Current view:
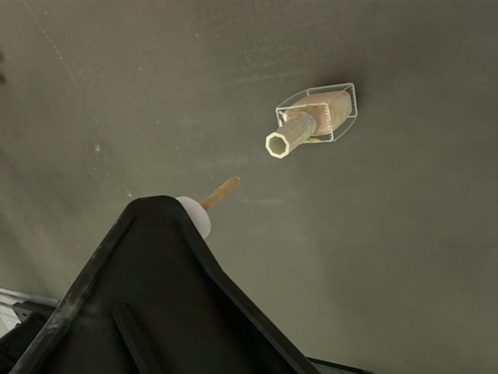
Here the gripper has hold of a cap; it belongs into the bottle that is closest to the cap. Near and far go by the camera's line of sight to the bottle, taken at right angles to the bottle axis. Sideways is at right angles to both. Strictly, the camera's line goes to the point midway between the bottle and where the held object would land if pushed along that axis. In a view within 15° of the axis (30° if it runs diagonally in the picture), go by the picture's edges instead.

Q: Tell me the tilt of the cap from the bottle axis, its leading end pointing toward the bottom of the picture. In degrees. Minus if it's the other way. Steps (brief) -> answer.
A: Leading end at (236, 178)
20 mm back along its center line: (204, 206)
If it were straight, that would be at (203, 205)
The difference has a component of 1.2 px toward the bottom of the picture
At about 3.11 px/mm, that's 1.2 / 3.11 = 0.4 mm
Its tail end leans asin(0.4 / 20) = 1° that way, so its leading end points toward the top of the picture
Final answer: -1
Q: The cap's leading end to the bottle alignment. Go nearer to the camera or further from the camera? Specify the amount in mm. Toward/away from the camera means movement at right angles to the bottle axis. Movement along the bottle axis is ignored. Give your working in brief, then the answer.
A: Leading end at (236, 178), bottle at (277, 145)
Gap along the axis ≈ 26.1 mm
Pushed straight in, it lands at (270, 151)
Its miss has a component of 9.0 px further from the camera
Scale that way ≈ 1.99 px/mm
Offset = 9.0 / 1.99 = 4.5 mm
Final answer: 4.5 mm nearer
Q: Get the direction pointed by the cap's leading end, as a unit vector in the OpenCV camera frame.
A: [0.50, -0.46, 0.74]
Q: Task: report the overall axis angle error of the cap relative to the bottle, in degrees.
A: 1
